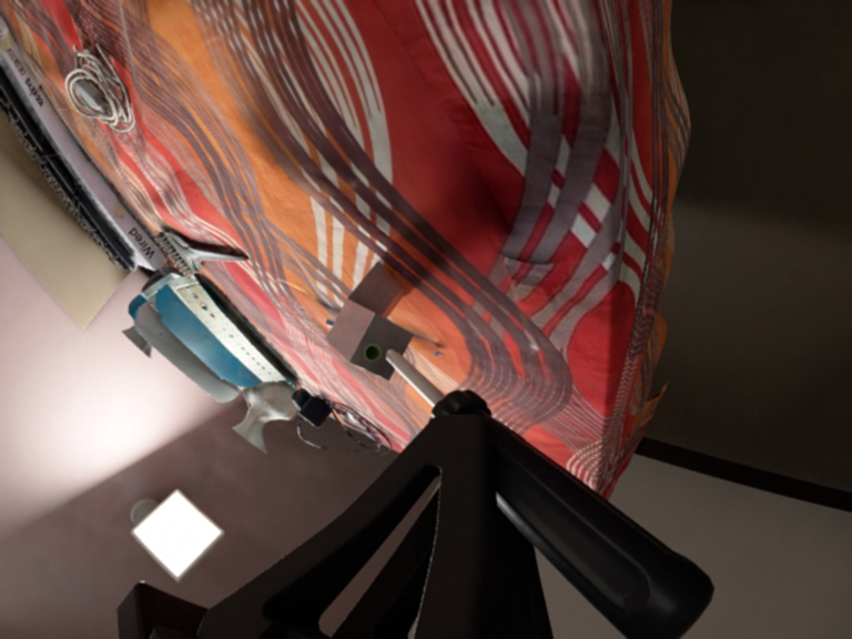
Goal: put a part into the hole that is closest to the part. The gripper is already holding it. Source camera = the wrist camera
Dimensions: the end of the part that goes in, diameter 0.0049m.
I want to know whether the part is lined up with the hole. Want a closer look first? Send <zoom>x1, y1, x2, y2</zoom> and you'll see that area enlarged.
<zoom>340, 280, 460, 400</zoom>
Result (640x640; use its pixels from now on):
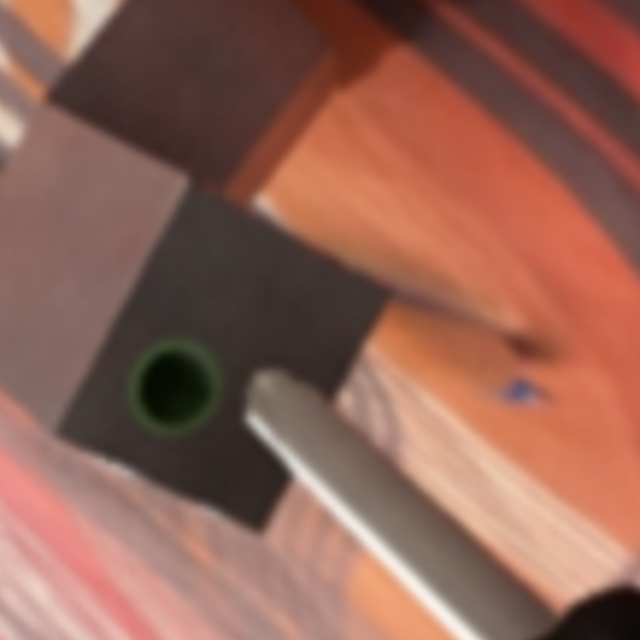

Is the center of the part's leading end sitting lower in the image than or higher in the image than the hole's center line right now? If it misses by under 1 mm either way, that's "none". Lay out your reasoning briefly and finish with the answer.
Leading end at x=258, y=380, hole at x=175, y=387
Gap along the axis ≈ 12.5 mm
Pushed straight in, it lands at x=195, y=337
Its miss has a component of 47.8 px toward the top of the picture
Scale that way ≈ 13.1 px/mm
Offset = 47.8 / 13.1 = 3.6 mm
Answer: higher

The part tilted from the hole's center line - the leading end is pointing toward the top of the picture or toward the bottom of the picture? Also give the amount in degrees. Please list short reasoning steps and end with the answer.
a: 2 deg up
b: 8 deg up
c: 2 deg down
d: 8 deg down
Leading end at x=258, y=380
30 mm back along its center line: x=465, y=583
If it were straight, that would be at x=455, y=516
The difference has a component of 70.6 px toward the bottom of the picture
At about 16.38 px/mm, that's 70.6 / 16.38 = 4.3 mm
Its tail end leans asin(4.3 / 30) = 8° that way, so its leading end points toward the top of the picture
Answer: b

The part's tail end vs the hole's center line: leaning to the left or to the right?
right
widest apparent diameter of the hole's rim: 79 px
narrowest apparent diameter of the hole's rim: 72 px
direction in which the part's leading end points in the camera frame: [-0.47, -0.32, 0.82]
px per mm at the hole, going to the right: 12.9
